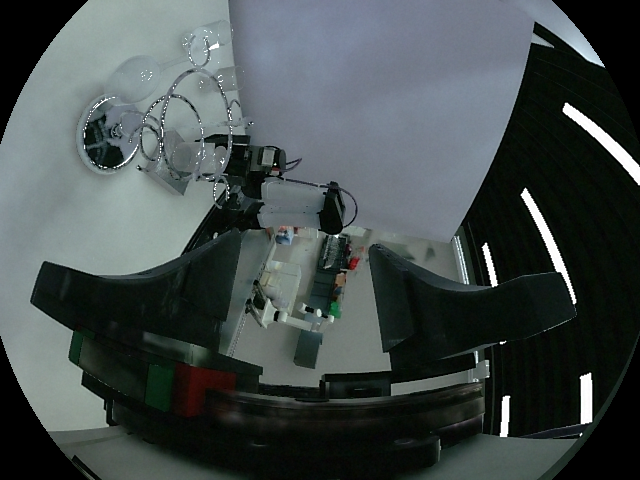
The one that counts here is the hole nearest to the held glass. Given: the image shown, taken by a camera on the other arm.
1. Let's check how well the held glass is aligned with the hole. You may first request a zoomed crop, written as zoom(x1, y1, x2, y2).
zoom(150, 110, 250, 210)
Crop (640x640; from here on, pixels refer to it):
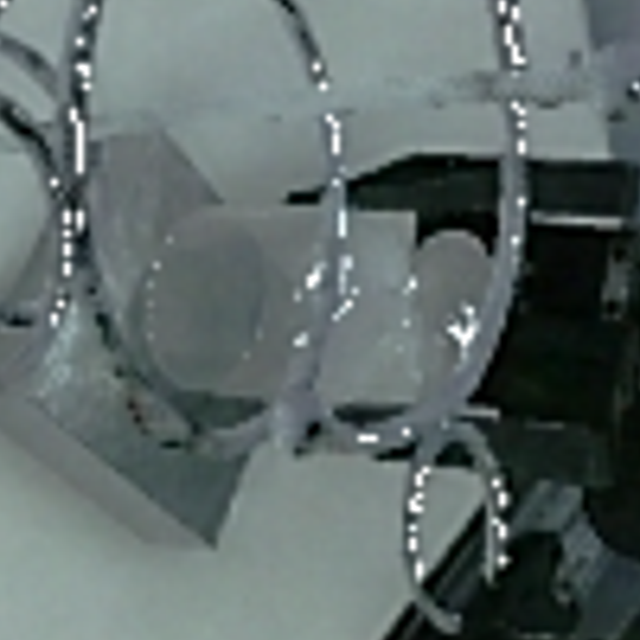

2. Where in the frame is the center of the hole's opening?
(185, 347)

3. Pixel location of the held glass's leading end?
(209, 298)

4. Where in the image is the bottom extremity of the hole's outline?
(184, 447)

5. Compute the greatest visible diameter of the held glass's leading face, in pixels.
187

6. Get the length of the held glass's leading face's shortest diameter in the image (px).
124

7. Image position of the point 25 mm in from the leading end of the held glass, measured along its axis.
(257, 301)

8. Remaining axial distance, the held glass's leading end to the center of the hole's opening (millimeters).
Unclear at this size: probably 0 to 22 mm. A closer look would help.

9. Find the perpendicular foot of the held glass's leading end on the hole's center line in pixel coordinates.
(194, 347)

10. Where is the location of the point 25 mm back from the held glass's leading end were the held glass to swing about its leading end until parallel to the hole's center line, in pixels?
(259, 296)

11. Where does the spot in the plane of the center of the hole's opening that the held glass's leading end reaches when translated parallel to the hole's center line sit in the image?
(201, 299)

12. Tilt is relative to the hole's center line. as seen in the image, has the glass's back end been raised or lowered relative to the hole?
it's been lowered.

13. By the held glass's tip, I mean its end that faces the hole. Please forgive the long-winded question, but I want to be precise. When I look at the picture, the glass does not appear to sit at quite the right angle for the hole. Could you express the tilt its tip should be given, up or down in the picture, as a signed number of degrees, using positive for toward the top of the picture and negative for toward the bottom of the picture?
-4°

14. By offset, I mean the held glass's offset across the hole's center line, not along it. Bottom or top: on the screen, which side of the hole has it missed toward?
top

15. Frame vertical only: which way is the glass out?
Toward the top

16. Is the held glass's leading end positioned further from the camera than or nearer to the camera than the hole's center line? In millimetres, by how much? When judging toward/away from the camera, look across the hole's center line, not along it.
Can't tell exactly from this view: probably between 1.0 mm nearer and 15.0 mm further. A closer look or another angle would help.
